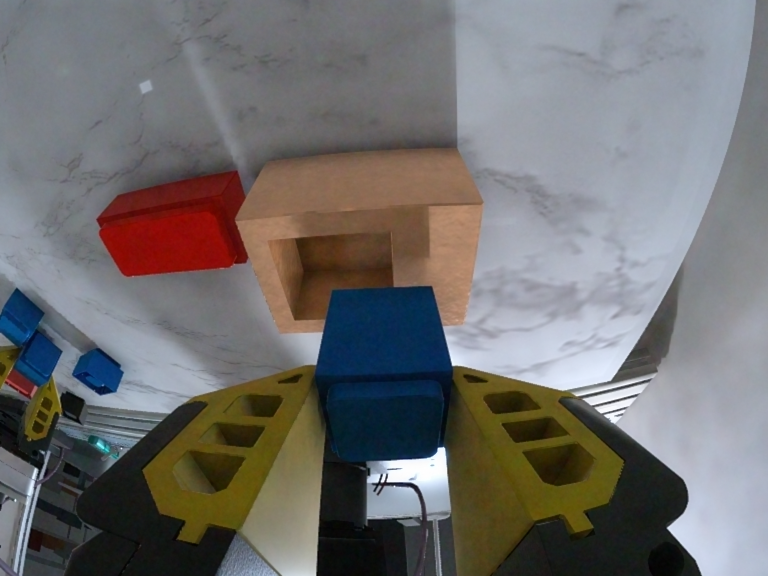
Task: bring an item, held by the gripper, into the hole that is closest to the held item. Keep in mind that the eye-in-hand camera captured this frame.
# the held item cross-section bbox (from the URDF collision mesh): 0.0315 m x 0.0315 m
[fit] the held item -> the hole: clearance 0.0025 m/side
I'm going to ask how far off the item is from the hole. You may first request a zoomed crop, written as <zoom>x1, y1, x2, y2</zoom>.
<zoom>220, 120, 580, 480</zoom>
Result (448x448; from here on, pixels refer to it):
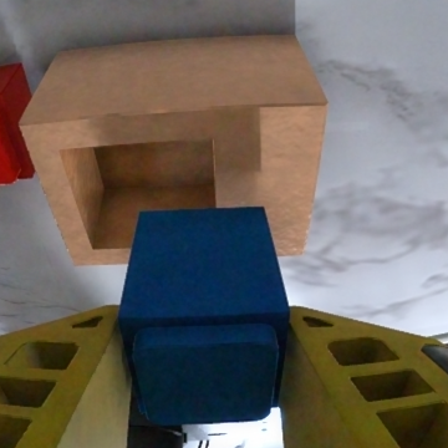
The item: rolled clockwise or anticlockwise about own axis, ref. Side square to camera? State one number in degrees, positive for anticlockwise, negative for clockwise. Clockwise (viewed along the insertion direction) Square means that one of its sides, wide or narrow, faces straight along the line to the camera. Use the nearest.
1
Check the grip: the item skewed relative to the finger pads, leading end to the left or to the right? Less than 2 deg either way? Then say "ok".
ok
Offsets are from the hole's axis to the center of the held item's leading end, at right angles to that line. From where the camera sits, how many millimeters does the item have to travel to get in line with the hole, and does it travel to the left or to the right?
15.9 mm, to the left
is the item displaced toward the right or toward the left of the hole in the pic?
toward the right
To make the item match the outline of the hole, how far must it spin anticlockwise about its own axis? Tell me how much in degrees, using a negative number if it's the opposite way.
1
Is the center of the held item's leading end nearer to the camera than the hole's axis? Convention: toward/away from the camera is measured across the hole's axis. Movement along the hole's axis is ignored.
no
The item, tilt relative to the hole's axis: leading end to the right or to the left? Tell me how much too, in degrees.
right, 1 deg
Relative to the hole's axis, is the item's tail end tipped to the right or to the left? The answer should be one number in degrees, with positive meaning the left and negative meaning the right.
1
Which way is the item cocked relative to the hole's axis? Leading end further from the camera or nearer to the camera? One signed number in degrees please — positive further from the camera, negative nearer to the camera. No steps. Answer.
15
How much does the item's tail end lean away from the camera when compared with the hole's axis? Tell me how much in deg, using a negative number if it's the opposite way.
-15
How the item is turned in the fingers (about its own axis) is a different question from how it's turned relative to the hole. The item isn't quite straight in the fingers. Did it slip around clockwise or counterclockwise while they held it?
It slipped around counterclockwise, 2 degrees.
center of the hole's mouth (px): (144, 201)
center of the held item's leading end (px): (203, 258)
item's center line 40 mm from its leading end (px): (206, 377)
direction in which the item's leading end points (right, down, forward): [-0.01, -0.50, 0.86]
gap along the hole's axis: 7.1 mm
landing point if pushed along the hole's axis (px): (203, 239)
